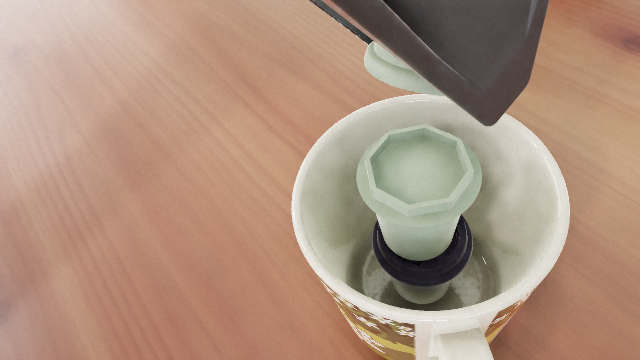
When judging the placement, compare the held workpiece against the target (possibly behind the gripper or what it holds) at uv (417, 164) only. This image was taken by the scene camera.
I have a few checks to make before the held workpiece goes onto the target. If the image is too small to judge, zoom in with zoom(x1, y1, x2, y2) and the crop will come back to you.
zoom(210, 0, 530, 320)
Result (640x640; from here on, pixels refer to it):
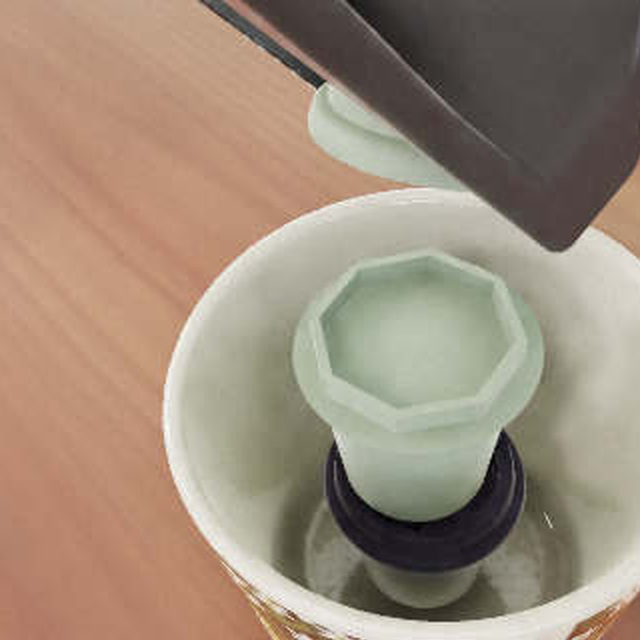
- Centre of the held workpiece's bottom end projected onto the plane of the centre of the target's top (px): [453, 289]
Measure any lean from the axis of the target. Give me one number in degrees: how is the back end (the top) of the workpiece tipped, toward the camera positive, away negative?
-21°
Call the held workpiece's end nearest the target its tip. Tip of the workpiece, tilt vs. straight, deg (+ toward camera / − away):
21°
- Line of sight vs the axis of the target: 37°
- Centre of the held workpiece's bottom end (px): [461, 129]
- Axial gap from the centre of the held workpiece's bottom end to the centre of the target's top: 29.7 mm
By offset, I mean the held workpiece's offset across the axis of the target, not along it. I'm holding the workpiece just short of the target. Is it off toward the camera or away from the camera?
It's off away from the camera.
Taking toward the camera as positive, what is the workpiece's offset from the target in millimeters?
-7.1 mm
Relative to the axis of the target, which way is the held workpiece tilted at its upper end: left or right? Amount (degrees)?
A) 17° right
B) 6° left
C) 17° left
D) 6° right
D
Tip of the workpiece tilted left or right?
Left
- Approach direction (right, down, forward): [0.18, 0.57, 0.80]
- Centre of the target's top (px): [414, 328]
